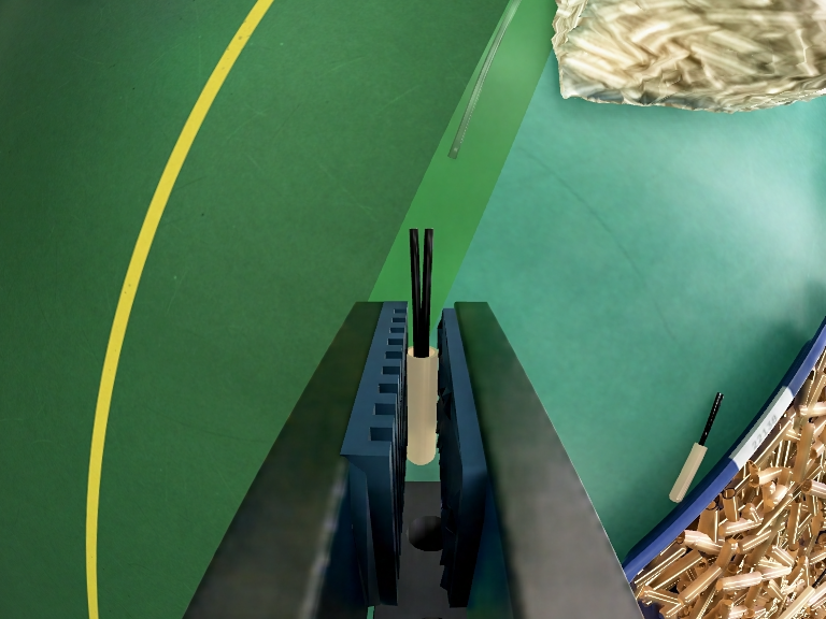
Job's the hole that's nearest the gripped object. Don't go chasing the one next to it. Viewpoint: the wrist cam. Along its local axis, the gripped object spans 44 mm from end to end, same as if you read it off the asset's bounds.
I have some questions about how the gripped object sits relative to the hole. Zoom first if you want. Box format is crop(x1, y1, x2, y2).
crop(270, 279, 610, 619)
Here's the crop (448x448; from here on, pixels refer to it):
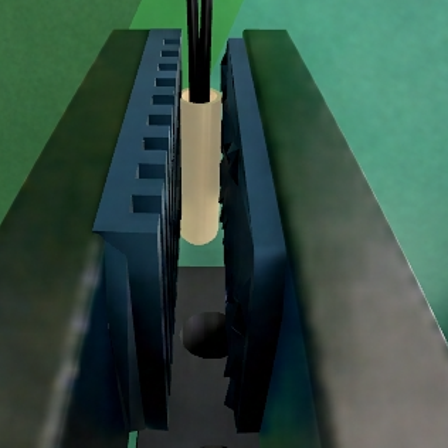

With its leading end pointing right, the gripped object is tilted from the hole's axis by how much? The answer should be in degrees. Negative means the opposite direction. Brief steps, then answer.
Leading end at [198, 236]
30 mm back along its center line: [199, 43]
If it were straight, that would be at [201, 43]
The difference has a component of 1.8 px left
At about 8.1 px/mm, that's 1.8 / 8.1 = 0.2 mm
Its tail end leans asin(0.2 / 30) = 0° that way
So: 0

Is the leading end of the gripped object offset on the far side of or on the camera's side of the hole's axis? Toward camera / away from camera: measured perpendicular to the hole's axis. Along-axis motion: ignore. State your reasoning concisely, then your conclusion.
Leading end at [198, 236], hole at [211, 334]
Gap along the axis ≈ 25.8 mm
Pushed straight in, it lands at [196, 347]
Its miss has a component of 13.3 px towards the camera
Scale that way ≈ 4.1 px/mm
Offset = 13.3 / 4.1 = 3.2 mm
So: Camera's side

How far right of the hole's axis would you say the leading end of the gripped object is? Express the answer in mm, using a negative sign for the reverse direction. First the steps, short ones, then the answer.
Leading end at [198, 236], hole at [211, 334]
Gap along the axis ≈ 25.8 mm
Pushed straight in, it lands at [196, 347]
Its miss has a component of 14.8 px left
Scale that way ≈ 5.67 px/mm
Offset = 14.8 / 5.67 = 2.6 mm
So: -2.6

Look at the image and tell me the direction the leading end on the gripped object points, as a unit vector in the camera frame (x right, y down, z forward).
[0.00, 0.95, 0.31]

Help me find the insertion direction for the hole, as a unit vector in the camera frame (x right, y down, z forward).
[0.00, 0.95, 0.31]

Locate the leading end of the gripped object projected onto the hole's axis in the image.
[216, 224]
